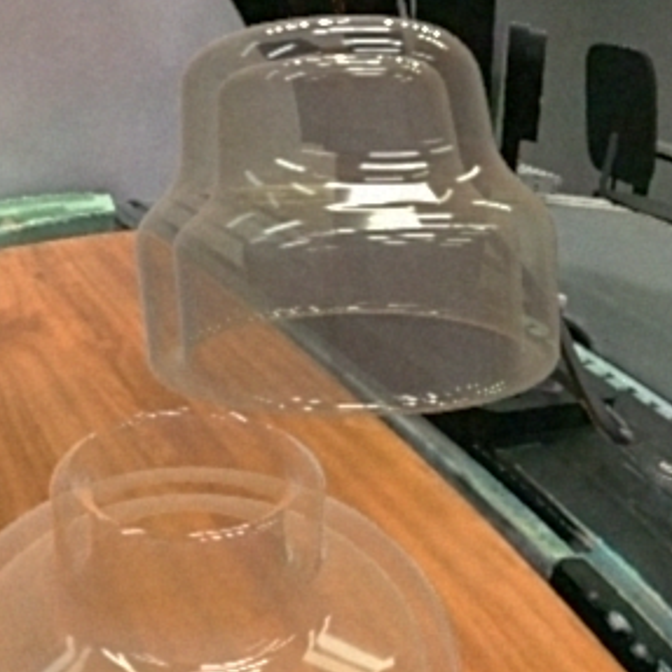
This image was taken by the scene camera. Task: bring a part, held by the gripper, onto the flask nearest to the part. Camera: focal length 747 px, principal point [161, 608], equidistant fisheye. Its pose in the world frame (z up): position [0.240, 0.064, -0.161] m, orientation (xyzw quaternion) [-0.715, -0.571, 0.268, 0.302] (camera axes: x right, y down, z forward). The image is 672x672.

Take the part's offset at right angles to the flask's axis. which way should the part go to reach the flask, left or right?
left

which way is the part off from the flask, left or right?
right
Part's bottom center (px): [353, 351]
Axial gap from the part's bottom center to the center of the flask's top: 15 mm

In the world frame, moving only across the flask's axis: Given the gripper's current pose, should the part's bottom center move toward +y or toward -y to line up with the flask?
-y
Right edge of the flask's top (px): [321, 470]
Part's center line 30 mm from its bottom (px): [323, 36]

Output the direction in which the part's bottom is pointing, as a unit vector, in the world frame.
[0.17, 0.08, -0.98]
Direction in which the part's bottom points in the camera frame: [0.14, 0.82, 0.55]

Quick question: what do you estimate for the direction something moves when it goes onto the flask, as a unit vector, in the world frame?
[0.00, 0.00, -1.00]

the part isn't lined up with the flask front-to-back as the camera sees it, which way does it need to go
back, away from the camera

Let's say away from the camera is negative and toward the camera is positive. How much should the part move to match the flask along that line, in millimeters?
-3 mm
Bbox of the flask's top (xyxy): [56, 403, 320, 545]

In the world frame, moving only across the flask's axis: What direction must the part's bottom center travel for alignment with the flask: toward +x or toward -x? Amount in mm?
-x, 8 mm

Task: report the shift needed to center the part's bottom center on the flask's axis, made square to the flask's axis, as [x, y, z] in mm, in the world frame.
[-8.0, -14.7, 0.0]

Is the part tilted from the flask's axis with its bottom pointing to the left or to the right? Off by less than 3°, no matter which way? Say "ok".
Right

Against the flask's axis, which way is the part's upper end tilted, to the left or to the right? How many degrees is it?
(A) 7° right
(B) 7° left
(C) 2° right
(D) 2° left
B
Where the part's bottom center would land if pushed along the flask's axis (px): [339, 485]

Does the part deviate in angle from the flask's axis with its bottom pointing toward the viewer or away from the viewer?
Toward

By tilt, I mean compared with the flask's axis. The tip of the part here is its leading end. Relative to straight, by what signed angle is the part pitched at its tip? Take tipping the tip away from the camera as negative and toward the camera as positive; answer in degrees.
+8°
